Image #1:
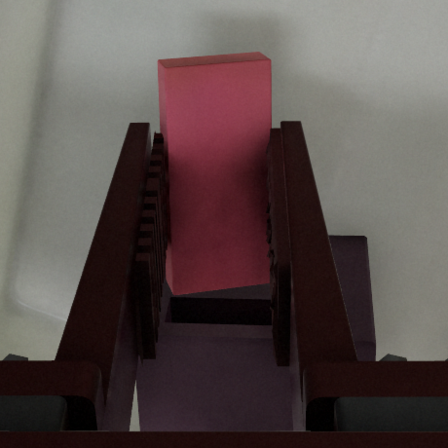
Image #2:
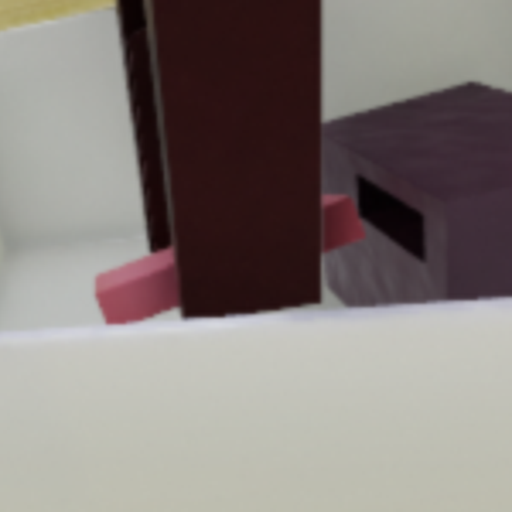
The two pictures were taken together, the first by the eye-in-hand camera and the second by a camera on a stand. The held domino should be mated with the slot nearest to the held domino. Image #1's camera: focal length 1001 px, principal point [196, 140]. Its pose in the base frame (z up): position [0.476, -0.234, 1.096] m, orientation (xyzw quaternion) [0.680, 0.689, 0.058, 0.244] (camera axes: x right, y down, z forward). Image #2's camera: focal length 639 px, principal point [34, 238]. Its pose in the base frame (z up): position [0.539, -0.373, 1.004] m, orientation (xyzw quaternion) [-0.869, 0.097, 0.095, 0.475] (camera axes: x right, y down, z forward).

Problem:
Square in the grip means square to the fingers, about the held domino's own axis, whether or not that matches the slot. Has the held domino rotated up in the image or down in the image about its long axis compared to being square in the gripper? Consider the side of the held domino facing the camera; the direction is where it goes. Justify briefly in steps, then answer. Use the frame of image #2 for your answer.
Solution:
Across its leading end, its midline runs from [329, 193] to [343, 232]
Square in the fingers, that would run from [331, 194] to [341, 231]
So it's rolled about 16° up in the image
=> up
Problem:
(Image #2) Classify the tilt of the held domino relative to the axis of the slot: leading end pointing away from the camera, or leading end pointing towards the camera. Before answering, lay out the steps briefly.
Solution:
If it were straight, the held domino would be seen about 69° from end-on
It's seen about 73° from end-on
Its back end leans 73 - 69 = 4° away from the camera, so its leading end points towards the camera
=> towards
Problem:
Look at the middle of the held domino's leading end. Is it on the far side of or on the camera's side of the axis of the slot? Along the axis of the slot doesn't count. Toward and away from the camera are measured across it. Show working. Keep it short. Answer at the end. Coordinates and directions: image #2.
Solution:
Image #2: leading end at [336, 213], slot at [388, 215]
Image #1: leading end at [219, 281], slot at [220, 310]
Let g be the gap along the axis, d the offset away from image #2's camera, and s the offset downward in image #2
s ≈ -2.8 mm
In image #2 it looks 7.7 mm out along the axis: 0.91 g + 0.41 d = 7.7
In image #1 it looks 0.0 mm across the axis (right is positive): 0.92 d - 0.38 s = 0.0
Solving: g = 9.0 mm, d = -1.2 mm
=> camera's side
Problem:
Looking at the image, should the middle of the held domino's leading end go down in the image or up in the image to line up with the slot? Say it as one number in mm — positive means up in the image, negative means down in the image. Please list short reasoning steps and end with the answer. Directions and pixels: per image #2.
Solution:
Leading end at [336, 213], slot at [388, 215]
Gap along the axis ≈ 8.9 mm
Pushed straight in, it lands at [386, 200]
Its miss has a component of 15.4 px up in the image
Scale that way ≈ 5.61 px/mm
Offset = 15.4 / 5.61 = 2.7 mm
=> -2.7
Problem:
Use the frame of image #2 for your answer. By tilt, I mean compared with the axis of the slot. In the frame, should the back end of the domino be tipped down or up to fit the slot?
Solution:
up
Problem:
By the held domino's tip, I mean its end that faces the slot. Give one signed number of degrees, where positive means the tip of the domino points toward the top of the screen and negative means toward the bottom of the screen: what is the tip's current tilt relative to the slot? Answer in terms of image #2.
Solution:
6
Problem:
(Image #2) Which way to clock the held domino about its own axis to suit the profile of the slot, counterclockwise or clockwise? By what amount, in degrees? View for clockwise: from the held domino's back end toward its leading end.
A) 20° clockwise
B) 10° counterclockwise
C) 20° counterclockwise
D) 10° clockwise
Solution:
A
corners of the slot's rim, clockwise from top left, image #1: [170, 297], [274, 299], [272, 325], [164, 322]
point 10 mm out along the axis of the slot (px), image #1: [218, 269]
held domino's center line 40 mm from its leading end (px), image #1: [214, 86]
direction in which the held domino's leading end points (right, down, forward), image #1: [0.03, 0.95, 0.30]
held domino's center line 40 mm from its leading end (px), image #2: [127, 292]
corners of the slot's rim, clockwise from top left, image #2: [356, 173], [424, 215], [425, 264], [359, 215]
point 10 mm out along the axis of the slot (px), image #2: [332, 229]
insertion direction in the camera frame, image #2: [0.96, -0.26, -0.07]
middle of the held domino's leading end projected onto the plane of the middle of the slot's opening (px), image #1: [220, 319]
